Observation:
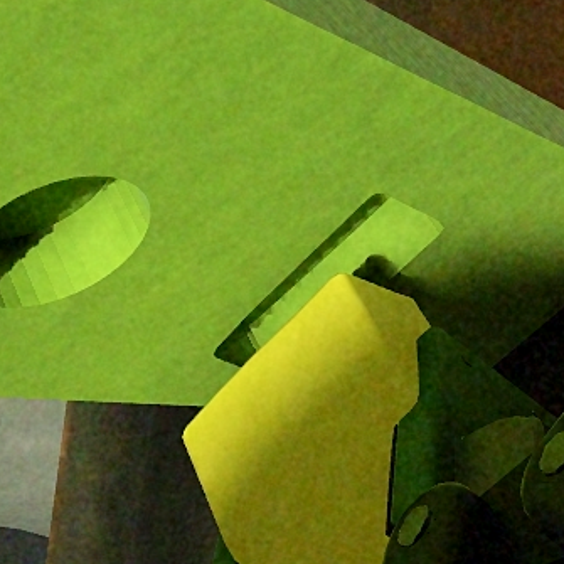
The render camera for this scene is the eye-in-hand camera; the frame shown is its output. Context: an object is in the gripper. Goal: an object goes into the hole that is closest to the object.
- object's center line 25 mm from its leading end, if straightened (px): (377, 525)
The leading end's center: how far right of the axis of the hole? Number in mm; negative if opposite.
-9.4
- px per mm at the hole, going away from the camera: 3.0
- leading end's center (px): (290, 367)
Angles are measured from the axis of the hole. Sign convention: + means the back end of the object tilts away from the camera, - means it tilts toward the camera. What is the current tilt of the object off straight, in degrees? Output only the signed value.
-3
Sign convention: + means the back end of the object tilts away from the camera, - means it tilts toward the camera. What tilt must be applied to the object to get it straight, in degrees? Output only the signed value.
+3
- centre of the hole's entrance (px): (324, 293)
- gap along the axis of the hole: 8.5 mm
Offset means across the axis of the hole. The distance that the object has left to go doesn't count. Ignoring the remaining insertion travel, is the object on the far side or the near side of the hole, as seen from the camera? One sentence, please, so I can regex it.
It is on the near side.
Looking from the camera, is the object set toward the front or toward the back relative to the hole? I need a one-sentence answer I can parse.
It is set toward the front.
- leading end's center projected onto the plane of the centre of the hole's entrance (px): (264, 319)
